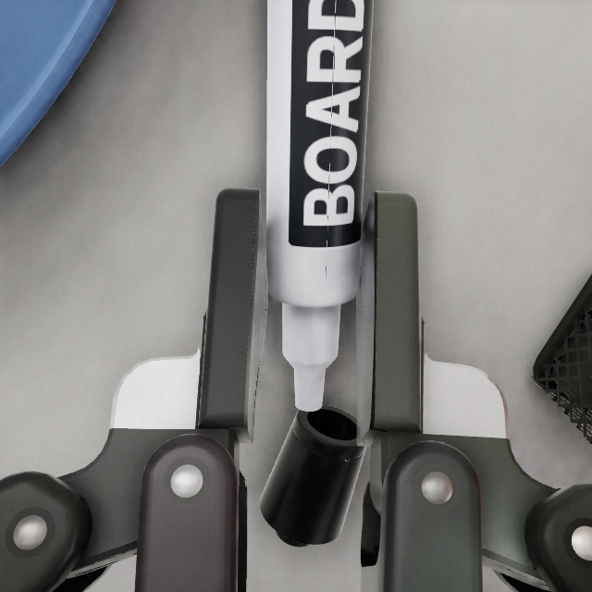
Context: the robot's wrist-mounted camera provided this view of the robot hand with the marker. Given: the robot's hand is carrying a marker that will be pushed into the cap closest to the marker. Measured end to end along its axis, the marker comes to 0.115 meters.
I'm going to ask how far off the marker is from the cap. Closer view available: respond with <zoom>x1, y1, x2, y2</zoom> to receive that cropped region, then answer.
<zoom>170, 230, 430, 490</zoom>
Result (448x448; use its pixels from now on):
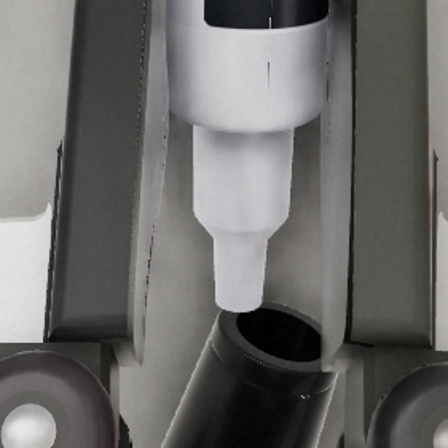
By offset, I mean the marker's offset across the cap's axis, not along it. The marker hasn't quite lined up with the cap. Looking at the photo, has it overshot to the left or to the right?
It has overshot to the left.
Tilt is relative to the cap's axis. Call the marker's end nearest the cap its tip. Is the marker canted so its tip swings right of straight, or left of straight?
Right
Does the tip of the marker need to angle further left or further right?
Further left
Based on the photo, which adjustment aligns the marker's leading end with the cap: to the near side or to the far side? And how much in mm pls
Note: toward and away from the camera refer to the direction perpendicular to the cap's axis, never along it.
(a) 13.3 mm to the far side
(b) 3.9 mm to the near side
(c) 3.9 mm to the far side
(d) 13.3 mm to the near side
c
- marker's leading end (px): (238, 308)
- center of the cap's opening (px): (281, 334)
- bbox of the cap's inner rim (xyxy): [236, 307, 325, 362]
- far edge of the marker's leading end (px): (242, 297)
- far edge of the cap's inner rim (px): (287, 313)
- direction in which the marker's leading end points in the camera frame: [-0.02, 0.94, 0.33]
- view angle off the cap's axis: 61.8°
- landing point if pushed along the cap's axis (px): (230, 332)
